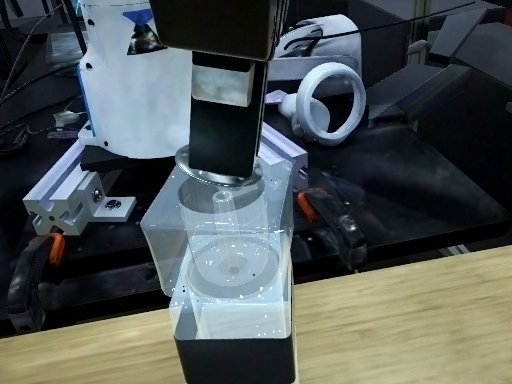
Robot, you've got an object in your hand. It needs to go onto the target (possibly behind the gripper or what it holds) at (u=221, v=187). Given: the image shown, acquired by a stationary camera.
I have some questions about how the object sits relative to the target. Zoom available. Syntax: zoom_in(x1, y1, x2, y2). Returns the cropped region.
zoom_in(110, 40, 370, 300)
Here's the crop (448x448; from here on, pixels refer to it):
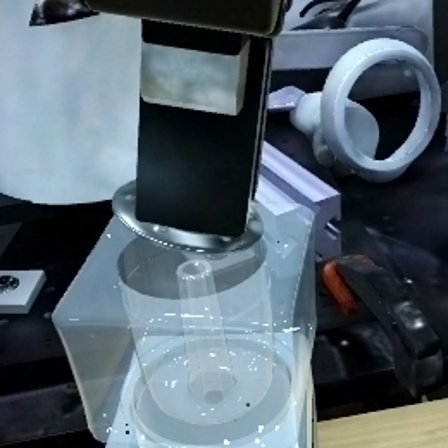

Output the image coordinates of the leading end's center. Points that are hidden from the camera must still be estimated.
(188,215)

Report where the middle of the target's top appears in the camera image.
(191,254)

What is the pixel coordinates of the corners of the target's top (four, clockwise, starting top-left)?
(120,199), (314,200), (288,327), (44,318)

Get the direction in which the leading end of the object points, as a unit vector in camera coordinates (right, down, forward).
[-0.23, 0.84, 0.49]

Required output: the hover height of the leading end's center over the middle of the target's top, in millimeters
7.0 mm

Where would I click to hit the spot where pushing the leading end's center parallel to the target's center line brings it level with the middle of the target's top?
(193,243)

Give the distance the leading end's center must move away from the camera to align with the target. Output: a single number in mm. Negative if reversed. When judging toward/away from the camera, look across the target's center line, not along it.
-4.1

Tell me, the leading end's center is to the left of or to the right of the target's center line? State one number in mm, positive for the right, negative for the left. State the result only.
0.5

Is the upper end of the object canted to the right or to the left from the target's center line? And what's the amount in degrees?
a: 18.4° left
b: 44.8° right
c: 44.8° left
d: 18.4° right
d
